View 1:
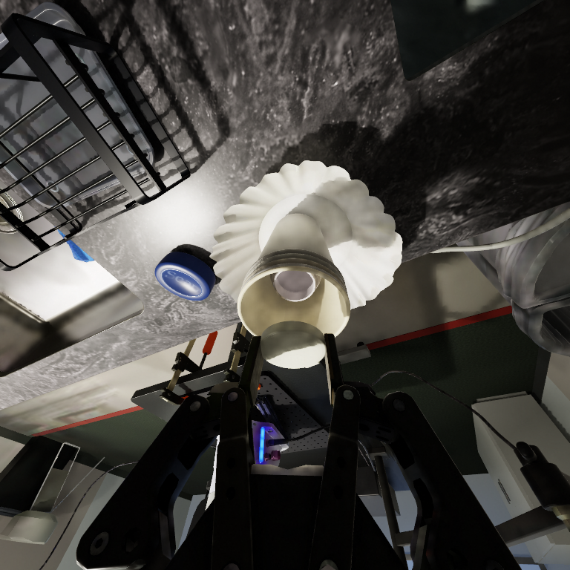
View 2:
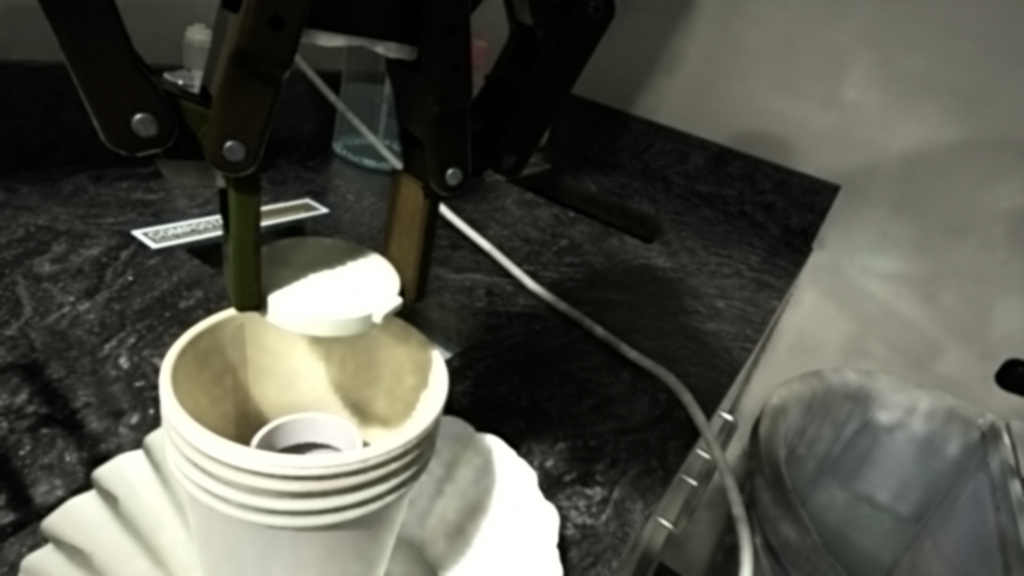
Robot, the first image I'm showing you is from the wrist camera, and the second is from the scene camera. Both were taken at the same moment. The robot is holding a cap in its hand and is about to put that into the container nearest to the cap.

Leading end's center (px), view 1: (292, 341)
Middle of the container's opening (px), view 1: (292, 314)
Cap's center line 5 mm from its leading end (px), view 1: (292, 348)
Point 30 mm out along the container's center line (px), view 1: (291, 346)
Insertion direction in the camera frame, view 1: [0.05, -0.61, 0.79]
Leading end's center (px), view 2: (323, 293)
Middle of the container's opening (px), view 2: (315, 365)
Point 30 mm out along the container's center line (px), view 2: (323, 283)
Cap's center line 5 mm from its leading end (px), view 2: (325, 279)
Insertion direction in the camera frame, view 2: [-0.23, 0.86, 0.45]
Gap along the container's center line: 0.0263 m
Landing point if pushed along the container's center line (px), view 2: (316, 364)
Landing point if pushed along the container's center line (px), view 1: (293, 313)
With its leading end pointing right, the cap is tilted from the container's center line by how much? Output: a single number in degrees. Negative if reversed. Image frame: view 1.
-0.6
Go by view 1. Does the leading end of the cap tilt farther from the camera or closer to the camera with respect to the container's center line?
Closer
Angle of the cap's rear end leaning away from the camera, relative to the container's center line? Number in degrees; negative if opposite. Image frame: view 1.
3.3
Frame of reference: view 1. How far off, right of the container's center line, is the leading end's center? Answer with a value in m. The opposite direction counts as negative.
0.0005
